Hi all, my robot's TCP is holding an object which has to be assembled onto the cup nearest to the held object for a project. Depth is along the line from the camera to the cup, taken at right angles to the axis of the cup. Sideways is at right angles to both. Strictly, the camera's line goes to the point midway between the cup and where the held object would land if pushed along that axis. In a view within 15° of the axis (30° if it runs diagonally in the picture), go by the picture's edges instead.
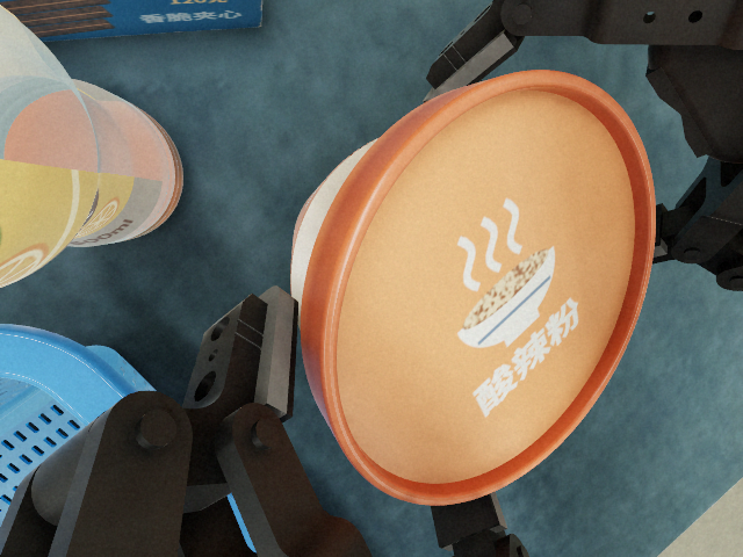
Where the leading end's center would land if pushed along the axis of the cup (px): (438, 275)
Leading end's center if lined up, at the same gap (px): (483, 297)
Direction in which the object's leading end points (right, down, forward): [-0.49, -0.27, 0.83]
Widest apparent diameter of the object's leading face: 401 px
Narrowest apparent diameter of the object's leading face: 282 px

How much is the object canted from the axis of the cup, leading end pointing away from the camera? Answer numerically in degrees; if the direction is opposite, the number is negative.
-14

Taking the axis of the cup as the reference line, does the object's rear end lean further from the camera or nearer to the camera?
Further
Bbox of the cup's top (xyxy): [291, 123, 560, 410]
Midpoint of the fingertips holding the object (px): (367, 367)
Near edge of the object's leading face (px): (321, 221)
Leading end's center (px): (484, 295)
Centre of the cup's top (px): (438, 277)
